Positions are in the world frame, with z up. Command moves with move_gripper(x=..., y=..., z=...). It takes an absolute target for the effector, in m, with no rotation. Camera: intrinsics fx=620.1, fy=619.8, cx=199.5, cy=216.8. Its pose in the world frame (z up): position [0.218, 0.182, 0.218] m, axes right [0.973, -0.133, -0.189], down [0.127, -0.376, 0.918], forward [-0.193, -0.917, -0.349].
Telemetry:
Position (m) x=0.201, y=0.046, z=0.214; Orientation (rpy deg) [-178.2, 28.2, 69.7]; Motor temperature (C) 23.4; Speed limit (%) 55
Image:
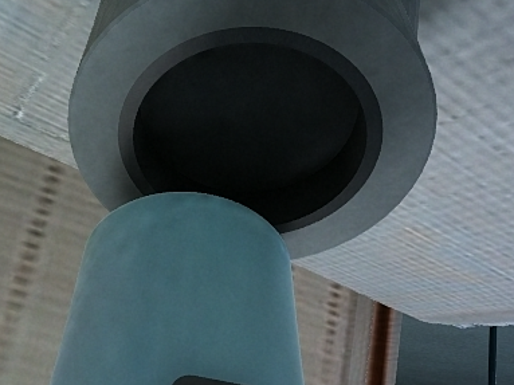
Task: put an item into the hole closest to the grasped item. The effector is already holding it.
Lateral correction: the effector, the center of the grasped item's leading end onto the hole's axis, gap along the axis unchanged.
move_gripper(x=0.221, y=0.074, z=0.198)
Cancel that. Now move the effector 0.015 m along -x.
move_gripper(x=0.186, y=0.046, z=0.214)
